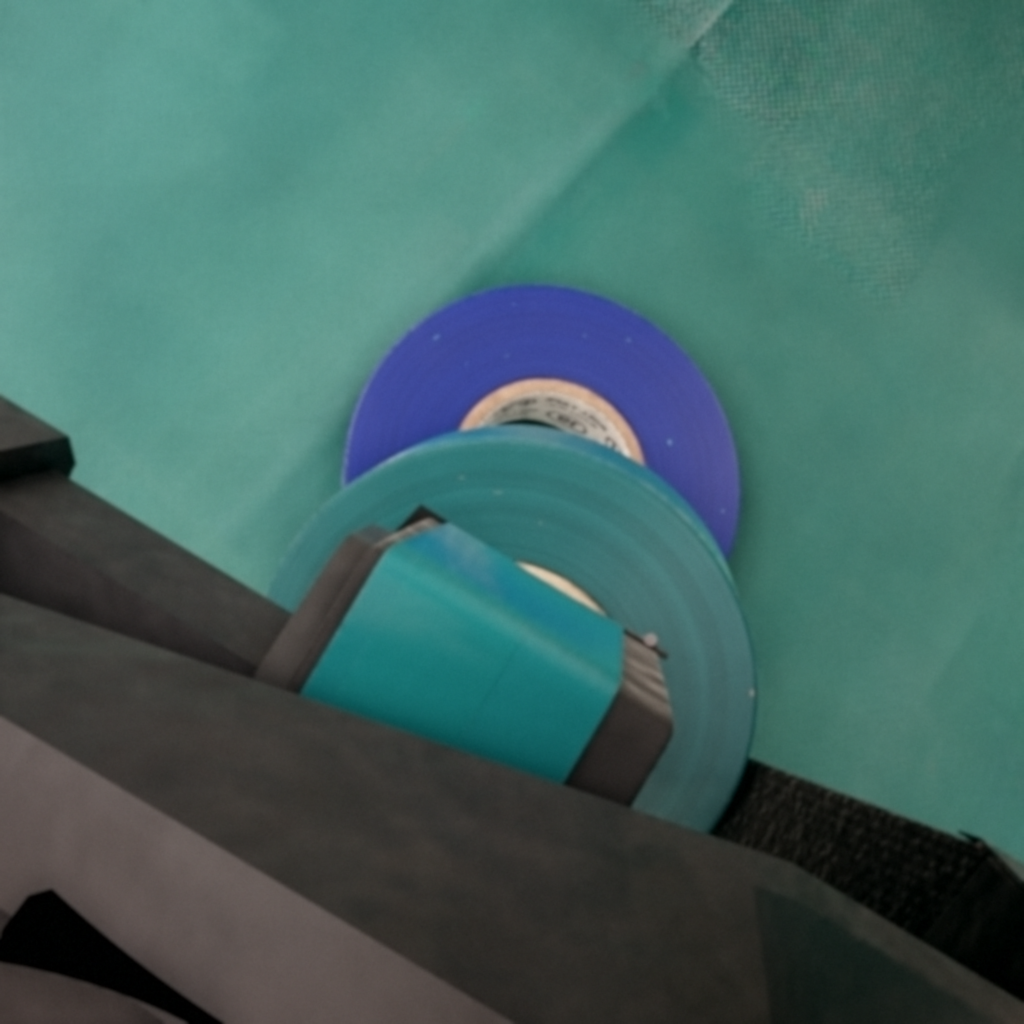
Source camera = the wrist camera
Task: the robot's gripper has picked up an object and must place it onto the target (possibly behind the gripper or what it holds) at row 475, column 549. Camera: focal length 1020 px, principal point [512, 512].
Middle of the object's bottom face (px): [514, 649]
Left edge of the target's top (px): [342, 467]
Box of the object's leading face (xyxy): [296, 424, 743, 855]
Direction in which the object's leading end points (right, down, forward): [0.12, -0.19, 0.97]
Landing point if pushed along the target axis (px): [491, 654]
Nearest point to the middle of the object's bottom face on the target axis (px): [579, 448]

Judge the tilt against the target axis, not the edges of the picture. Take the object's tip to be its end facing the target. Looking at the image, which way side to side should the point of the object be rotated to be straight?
Left

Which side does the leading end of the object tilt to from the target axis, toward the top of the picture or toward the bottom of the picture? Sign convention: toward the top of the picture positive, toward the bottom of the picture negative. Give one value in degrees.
21.1

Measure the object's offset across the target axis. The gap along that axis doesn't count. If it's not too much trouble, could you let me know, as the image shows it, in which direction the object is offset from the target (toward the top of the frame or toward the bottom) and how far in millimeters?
Toward the bottom of the frame, 33 mm
